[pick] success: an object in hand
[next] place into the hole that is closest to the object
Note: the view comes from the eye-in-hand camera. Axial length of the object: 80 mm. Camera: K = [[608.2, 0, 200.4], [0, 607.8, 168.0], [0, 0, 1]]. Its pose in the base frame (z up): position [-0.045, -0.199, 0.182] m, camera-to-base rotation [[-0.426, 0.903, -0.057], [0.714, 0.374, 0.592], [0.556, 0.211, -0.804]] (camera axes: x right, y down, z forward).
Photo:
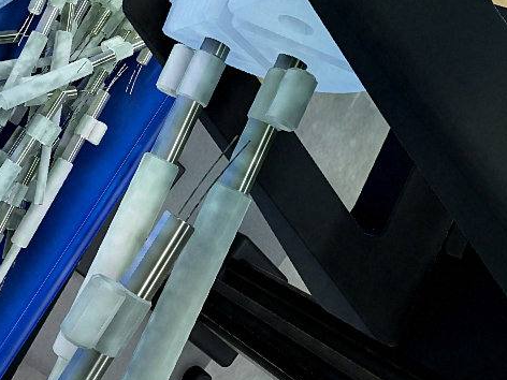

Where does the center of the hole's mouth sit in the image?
(297, 22)
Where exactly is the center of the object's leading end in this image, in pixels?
(243, 137)
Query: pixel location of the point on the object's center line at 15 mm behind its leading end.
(160, 268)
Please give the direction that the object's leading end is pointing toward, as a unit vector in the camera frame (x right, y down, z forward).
[0.54, -0.84, 0.07]
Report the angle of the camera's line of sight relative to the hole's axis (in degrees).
70.7
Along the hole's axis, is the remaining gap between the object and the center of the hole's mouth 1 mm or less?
no
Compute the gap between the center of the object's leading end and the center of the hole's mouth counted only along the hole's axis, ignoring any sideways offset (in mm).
11.5
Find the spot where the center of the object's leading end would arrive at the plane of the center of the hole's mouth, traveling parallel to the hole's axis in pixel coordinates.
(292, 32)
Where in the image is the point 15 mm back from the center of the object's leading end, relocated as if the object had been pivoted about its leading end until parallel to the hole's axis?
(178, 277)
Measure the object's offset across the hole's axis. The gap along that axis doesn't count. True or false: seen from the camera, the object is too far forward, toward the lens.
False
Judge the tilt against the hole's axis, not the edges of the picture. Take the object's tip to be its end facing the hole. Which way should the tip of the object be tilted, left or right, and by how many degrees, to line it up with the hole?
Left, 7.3 degrees
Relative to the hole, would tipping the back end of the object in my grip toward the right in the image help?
Yes
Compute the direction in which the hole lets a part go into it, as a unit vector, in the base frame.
[-1.00, 0.00, 0.00]
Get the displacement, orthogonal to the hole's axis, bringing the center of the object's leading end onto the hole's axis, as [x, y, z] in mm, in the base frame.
[0.0, -2.0, 2.5]
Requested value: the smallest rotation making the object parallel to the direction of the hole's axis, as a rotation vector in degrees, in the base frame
[0, -4, 6]
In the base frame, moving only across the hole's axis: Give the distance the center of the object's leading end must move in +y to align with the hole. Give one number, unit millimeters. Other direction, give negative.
-2.0
